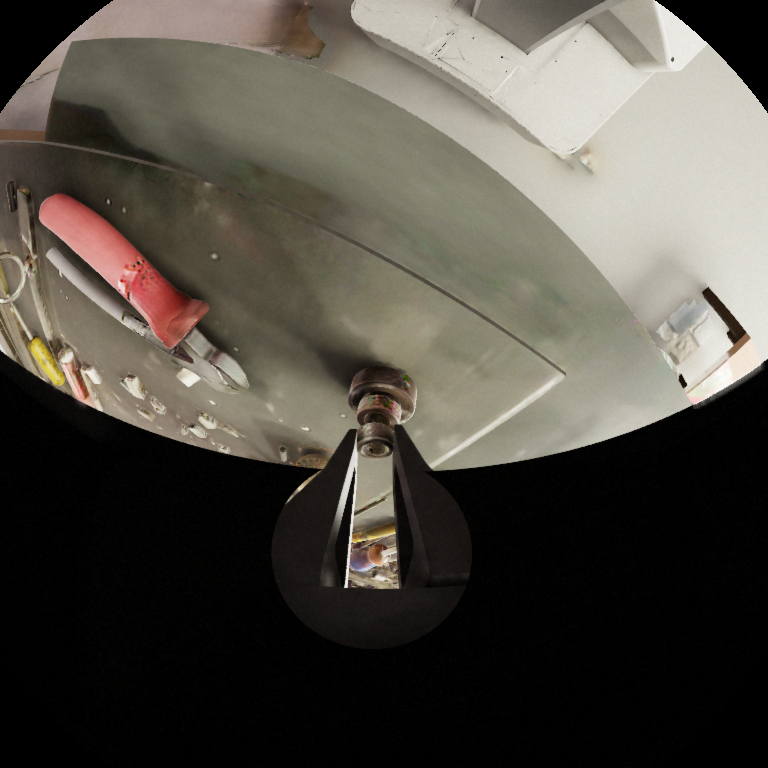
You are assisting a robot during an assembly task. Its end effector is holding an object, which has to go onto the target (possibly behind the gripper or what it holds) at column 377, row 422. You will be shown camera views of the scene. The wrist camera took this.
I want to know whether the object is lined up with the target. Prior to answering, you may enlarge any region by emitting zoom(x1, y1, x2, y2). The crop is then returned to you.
zoom(340, 360, 440, 460)
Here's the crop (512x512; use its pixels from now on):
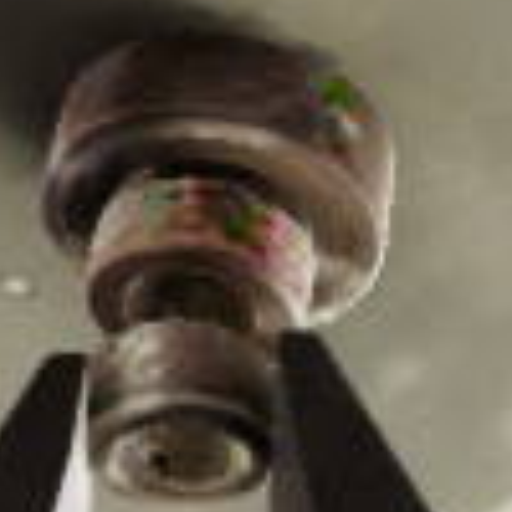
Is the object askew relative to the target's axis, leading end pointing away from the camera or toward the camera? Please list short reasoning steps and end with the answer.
Leading end at (181, 372)
10 mm back along its center line: (179, 475)
If it were straight, that would be at (158, 475)
The difference has a component of 3.6 px toward the camera
At about 6.11 px/mm, that's 3.6 / 6.11 = 0.6 mm
Its tail end leans asin(0.6 / 10) = 3° that way, so its leading end points away from the camera
Answer: Away
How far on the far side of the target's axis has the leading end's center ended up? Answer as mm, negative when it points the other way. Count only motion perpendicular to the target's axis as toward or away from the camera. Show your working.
Leading end at (181, 372), target at (191, 318)
Gap along the axis ≈ 4.2 mm
Pushed straight on, it lands at (189, 331)
Its miss has a component of 13.0 px away from the camera
Scale that way ≈ 6.74 px/mm
Offset = 13.0 / 6.74 = 1.9 mm
Answer: 1.9
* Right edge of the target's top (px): (303, 342)
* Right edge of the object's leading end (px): (277, 380)
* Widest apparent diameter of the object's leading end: 193 px
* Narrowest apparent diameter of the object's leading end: 112 px
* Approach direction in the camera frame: [0.16, -0.73, 0.66]
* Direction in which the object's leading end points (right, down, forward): [0.00, -0.72, 0.70]
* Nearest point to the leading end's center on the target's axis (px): (182, 360)
